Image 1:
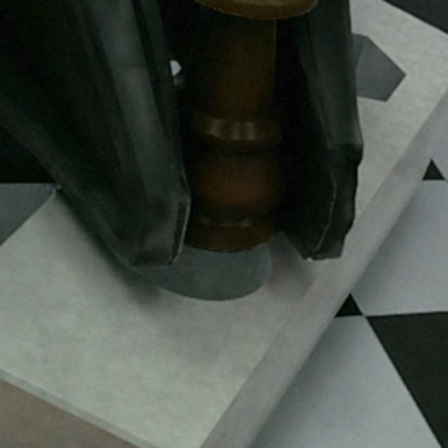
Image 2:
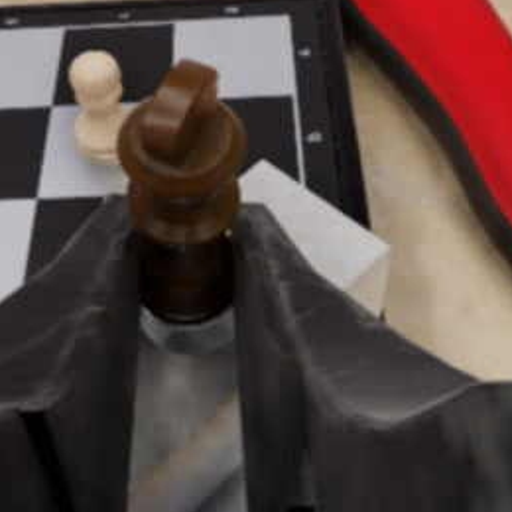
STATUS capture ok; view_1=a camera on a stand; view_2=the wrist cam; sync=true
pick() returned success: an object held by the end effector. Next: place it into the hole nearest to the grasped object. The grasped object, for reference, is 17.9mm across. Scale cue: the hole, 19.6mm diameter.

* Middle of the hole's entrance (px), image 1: (193, 245)
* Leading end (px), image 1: (210, 214)
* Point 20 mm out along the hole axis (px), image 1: (233, 113)
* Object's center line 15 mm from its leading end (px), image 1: (226, 102)
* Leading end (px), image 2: (187, 285)
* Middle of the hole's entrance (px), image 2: (193, 305)
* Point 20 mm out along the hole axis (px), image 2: (183, 238)
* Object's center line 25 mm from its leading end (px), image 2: (184, 214)
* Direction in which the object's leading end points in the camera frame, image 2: [-0.01, 0.51, 0.86]
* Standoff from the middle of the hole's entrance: 5.5 mm
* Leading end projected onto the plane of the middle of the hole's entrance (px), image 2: (189, 302)
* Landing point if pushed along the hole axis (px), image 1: (200, 248)

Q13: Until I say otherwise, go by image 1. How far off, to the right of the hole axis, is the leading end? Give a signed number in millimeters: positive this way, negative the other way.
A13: 0.9

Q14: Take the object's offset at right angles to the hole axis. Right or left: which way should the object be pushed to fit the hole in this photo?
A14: It should be pushed to the left.

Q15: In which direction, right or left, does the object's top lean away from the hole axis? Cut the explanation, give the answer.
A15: Left

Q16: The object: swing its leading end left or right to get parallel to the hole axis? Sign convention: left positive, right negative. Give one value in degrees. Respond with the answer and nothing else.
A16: 8

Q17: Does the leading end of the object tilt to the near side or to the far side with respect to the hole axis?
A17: Near side

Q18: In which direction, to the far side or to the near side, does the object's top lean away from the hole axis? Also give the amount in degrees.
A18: 5° to the far side
